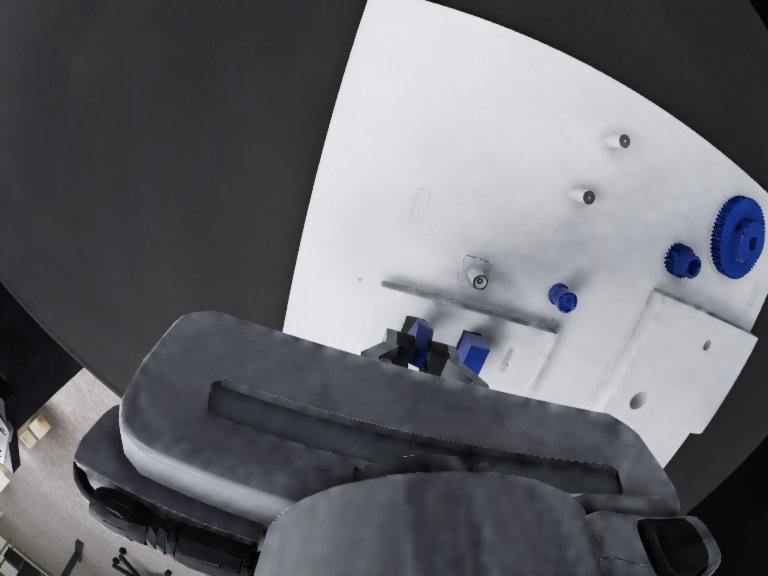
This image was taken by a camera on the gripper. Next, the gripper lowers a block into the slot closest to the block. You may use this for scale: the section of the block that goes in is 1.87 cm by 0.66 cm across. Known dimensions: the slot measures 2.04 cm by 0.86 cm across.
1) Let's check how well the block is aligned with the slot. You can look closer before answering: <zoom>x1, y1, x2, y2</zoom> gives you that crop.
<zoom>370, 280, 470, 380</zoom>
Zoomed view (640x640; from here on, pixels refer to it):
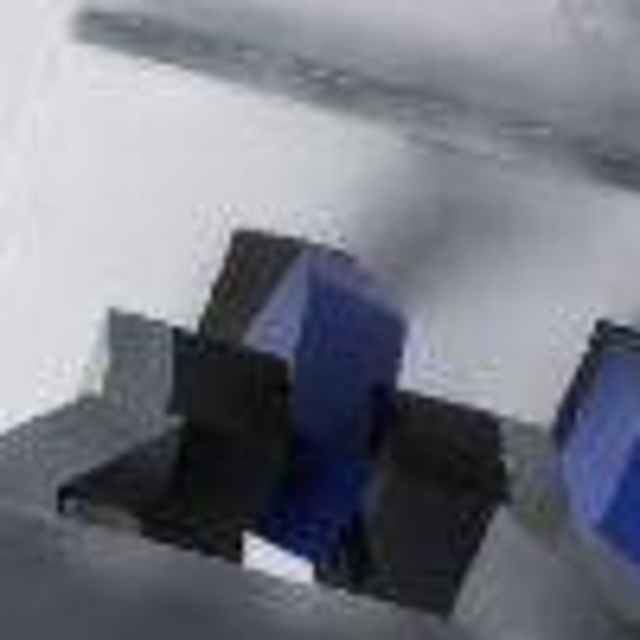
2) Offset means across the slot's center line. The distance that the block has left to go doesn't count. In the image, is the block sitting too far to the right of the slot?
Yes
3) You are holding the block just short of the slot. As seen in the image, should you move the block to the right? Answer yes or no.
No
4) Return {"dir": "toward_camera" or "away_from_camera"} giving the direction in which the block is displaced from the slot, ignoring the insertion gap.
{"dir": "toward_camera"}
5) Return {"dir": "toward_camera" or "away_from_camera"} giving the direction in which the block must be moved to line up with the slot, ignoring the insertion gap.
{"dir": "away_from_camera"}
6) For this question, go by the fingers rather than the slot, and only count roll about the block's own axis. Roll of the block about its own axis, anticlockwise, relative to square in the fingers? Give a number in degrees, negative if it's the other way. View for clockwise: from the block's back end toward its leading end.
-12.8
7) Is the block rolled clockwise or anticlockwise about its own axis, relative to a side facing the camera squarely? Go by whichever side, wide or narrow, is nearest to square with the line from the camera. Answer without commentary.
clockwise
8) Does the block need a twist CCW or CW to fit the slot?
It needs a 13.6° twist CCW.
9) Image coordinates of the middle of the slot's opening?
(258, 353)
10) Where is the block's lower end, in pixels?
(286, 339)
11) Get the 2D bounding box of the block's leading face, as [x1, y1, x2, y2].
[200, 239, 373, 434]
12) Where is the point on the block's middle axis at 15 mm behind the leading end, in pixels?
(292, 421)
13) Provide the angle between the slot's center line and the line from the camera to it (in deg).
28.2°
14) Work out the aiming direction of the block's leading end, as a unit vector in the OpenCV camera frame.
[0.03, -0.35, 0.94]
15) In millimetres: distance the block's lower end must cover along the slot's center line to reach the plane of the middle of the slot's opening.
6.7 mm
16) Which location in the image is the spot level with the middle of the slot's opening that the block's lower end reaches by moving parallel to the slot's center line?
(282, 304)
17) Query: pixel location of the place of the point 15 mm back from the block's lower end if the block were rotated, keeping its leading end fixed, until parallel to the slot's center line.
(295, 422)
